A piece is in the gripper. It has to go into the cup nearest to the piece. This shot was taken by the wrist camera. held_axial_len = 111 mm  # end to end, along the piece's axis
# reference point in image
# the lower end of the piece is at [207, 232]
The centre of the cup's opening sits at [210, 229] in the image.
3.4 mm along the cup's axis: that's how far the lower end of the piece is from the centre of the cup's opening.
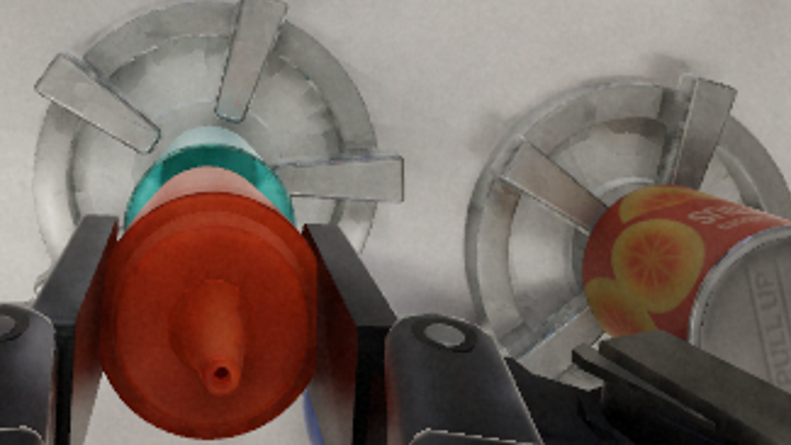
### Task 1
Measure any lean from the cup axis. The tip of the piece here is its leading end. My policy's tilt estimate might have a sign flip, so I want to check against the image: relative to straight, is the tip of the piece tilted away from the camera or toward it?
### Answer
The tip is tilted away from the camera.
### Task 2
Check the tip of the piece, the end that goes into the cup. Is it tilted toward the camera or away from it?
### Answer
Away from it
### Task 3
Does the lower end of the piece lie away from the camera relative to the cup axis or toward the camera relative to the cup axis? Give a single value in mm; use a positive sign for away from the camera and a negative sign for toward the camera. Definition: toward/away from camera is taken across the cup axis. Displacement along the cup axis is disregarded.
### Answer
0
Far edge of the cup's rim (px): [211, 313]
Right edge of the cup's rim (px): [292, 227]
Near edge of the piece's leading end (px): [206, 166]
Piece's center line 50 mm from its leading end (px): [208, 268]
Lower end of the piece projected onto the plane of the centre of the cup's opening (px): [207, 228]
